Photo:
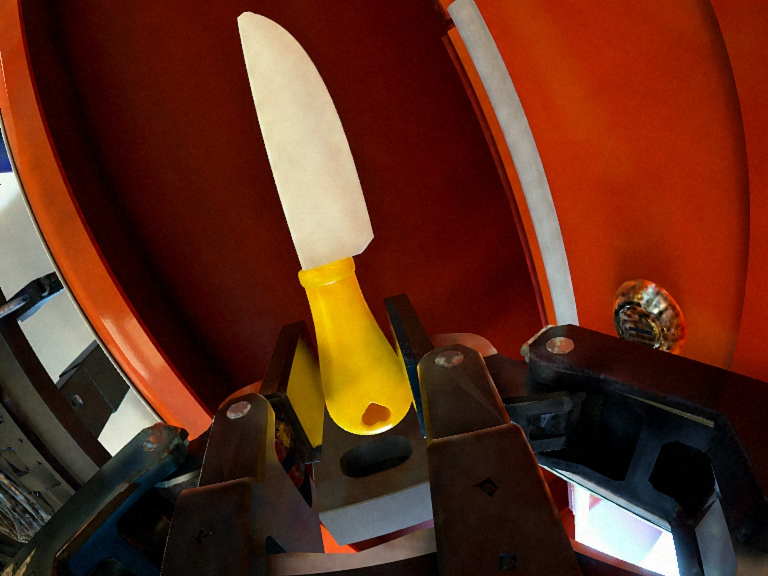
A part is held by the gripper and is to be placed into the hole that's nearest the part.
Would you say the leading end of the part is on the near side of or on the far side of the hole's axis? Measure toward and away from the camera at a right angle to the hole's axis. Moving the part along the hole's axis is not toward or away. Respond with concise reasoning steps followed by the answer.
Leading end at (379, 426), hole at (375, 456)
Gap along the axis ≈ 17.7 mm
Pushed straight in, it lands at (391, 460)
Its miss has a component of 9.4 px to the near side
Scale that way ≈ 1.94 px/mm
Offset = 9.4 / 1.94 = 4.8 mm
Answer: Near side

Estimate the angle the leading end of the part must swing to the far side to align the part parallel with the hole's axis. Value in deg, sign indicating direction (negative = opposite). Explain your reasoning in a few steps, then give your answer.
Leading end at (379, 426)
50 mm back along its center line: (332, 283)
If it were straight, that would be at (333, 285)
The difference has a component of 1.8 px to the far side
At about 1.09 px/mm, that's 1.8 / 1.09 = 1.7 mm
Its rear end leans asin(1.7 / 50) = 2° that way, so its leading end points to the near side
Answer: 2
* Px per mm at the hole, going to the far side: 1.9
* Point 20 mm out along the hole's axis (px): (360, 417)
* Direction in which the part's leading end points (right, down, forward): [0.25, 0.92, 0.30]
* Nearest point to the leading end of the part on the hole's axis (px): (362, 422)
